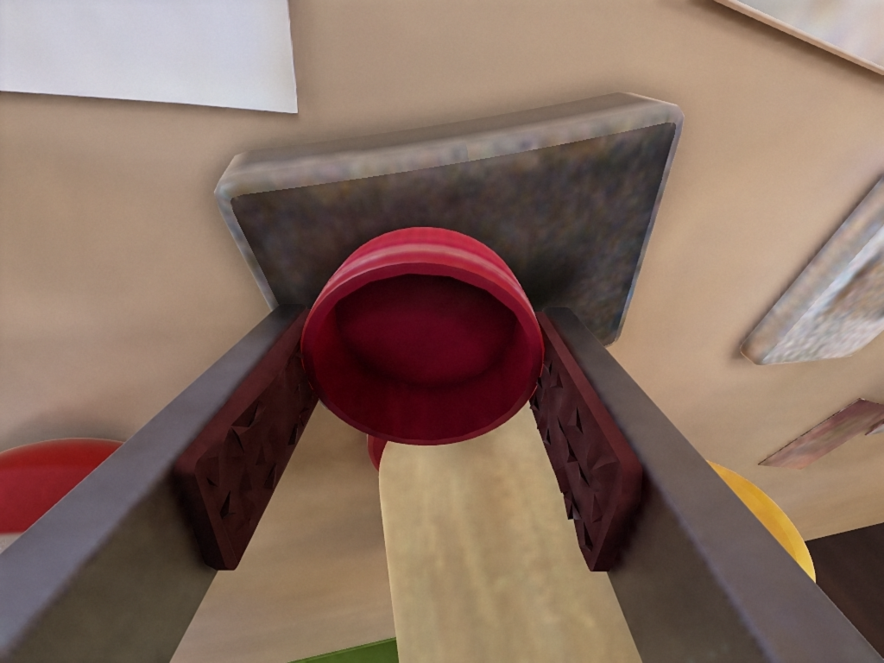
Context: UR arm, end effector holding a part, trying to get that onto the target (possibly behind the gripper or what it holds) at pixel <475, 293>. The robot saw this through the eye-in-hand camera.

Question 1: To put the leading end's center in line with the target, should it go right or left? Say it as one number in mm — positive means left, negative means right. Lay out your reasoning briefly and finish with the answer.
Leading end at x=426, y=315, target at x=475, y=293
Gap along the axis ≈ 7.0 mm
Pushed straight on, it lands at x=420, y=296
Its miss has a component of 51.9 px left
Scale that way ≈ 4.42 px/mm
Offset = 51.9 / 4.42 = 11.7 mm
Final answer: -11.7
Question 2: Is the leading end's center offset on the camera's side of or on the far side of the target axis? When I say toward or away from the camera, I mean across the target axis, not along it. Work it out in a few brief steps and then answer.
Leading end at x=426, y=315, target at x=475, y=293
Gap along the axis ≈ 7.0 mm
Pushed straight on, it lands at x=420, y=296
Its miss has a component of 19.0 px towards the camera
Scale that way ≈ 3.53 px/mm
Offset = 19.0 / 3.53 = 5.4 mm
Final answer: Camera's side
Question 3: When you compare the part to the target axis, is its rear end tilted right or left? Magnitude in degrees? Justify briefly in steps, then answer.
Leading end at x=426, y=315
10 mm back along its center line: x=424, y=345
If it were straight, that would be at x=436, y=347
The difference has a component of 10.0 px left
At about 5.32 px/mm, that's 10.0 / 5.32 = 1.9 mm
Its rear end leans asin(1.9 / 10) = 11° that way, so its leading end points right
Final answer: Left, 11°
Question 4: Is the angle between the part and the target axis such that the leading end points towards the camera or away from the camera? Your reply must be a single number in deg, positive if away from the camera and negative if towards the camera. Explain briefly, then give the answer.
Leading end at x=426, y=315
10 mm back along its center line: x=424, y=345
If it were straight, that would be at x=436, y=347
The difference has a component of 5.9 px towards the camera
At about 3.89 px/mm, that's 5.9 / 3.89 = 1.5 mm
Its rear end leans asin(1.5 / 10) = 9° that way, so its leading end points away from the camera
Final answer: 9
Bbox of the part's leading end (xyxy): [332, 224, 520, 383]
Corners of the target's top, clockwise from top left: x=206, y=188, x=696, y=104, x=619, y=349, x=326, y=421
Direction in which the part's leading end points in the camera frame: [0.00, -0.59, 0.81]
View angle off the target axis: 39°
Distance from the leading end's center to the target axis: 12.9 mm
